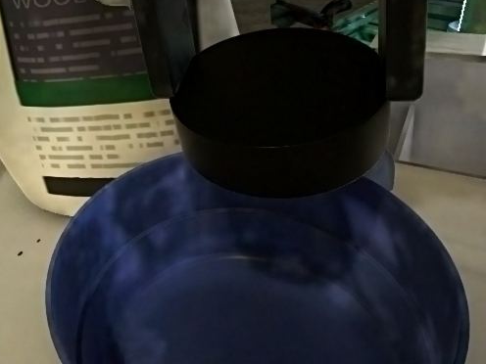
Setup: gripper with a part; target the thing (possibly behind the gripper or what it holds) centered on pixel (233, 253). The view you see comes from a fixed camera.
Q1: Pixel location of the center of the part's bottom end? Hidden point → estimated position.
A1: (276, 126)

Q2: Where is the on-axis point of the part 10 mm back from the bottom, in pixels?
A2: (273, 93)

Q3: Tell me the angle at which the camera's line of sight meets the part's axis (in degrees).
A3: 51°

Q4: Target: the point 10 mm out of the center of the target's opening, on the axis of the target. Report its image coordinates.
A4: (230, 225)

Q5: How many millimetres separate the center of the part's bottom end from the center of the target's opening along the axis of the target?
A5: 36 mm

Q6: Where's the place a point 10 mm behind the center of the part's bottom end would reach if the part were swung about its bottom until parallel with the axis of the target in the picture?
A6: (275, 90)

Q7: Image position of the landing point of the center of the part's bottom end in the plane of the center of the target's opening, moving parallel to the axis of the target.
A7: (281, 235)

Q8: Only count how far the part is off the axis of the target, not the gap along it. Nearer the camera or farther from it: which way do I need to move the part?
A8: Nearer the camera.

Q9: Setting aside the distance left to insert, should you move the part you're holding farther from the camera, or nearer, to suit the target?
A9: Nearer

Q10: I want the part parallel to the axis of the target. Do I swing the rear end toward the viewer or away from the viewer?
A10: Away

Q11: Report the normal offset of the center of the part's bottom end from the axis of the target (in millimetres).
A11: 15 mm
